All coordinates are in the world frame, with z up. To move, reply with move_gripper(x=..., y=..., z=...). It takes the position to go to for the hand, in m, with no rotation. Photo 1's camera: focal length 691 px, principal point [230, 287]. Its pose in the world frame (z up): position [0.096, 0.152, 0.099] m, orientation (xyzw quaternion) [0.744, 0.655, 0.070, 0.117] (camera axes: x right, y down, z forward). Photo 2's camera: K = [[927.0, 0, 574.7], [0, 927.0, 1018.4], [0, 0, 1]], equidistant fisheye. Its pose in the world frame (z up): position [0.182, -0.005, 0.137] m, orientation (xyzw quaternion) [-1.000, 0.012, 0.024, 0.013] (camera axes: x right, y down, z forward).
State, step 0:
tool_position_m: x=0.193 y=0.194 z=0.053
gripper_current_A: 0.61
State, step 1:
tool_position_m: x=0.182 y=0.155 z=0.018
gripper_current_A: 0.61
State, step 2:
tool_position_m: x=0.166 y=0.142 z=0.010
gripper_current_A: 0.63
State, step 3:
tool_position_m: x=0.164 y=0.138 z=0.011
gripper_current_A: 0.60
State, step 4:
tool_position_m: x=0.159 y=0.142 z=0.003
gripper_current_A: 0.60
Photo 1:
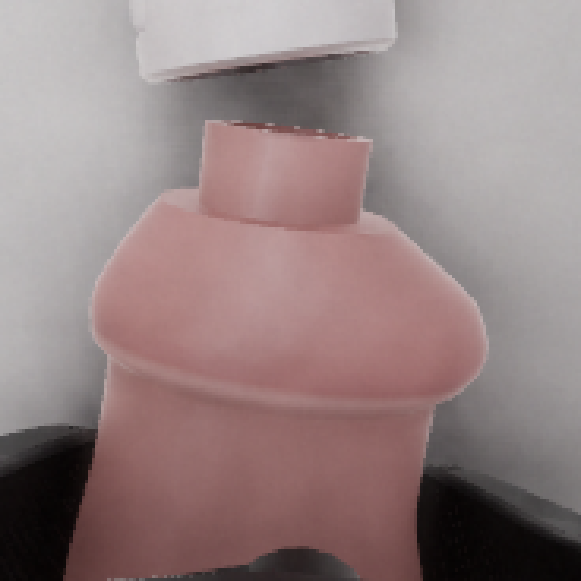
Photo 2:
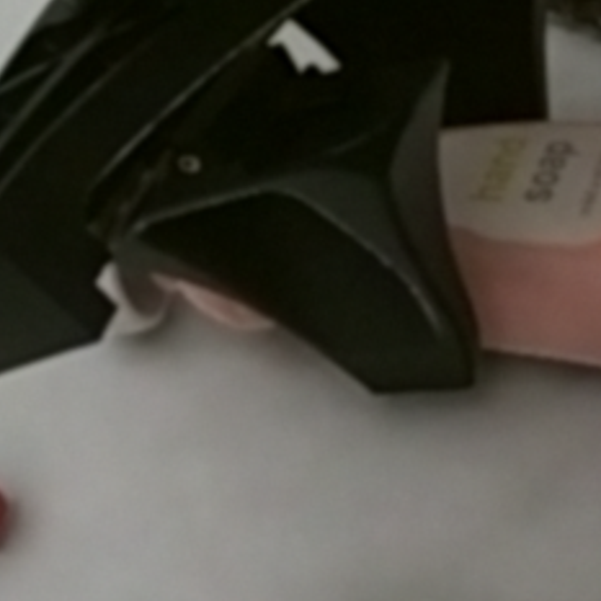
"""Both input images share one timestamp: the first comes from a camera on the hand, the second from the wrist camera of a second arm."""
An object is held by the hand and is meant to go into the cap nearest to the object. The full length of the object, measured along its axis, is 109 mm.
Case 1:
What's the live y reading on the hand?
0.142 m
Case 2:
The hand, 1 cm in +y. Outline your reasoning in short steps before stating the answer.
Now at x=0.159 y=0.142 z=0.003
Move by x=0.000 y=0.010 z=0.000
x: 0.159 + 0.000 = 0.159
y: 0.142 + 0.010 = 0.152
z: 0.003 + 0.000 = 0.003
=> move_gripper(x=0.159, y=0.152, z=0.003)
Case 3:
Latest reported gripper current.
0.60 A
